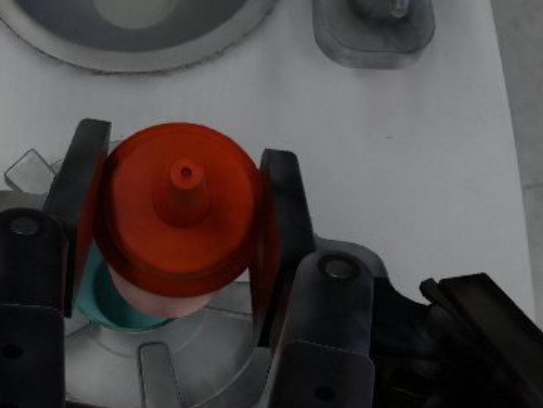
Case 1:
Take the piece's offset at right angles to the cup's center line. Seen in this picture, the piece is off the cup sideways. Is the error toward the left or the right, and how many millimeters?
Toward the right, 10.9 mm
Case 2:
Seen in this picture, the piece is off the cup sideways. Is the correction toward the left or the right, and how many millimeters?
Toward the left, 10.9 mm
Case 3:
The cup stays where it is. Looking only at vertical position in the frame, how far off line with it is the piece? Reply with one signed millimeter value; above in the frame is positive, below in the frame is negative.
-3.2 mm
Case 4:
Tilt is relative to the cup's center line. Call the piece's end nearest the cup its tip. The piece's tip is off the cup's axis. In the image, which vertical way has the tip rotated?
Up
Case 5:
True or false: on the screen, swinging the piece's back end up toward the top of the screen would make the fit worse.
False
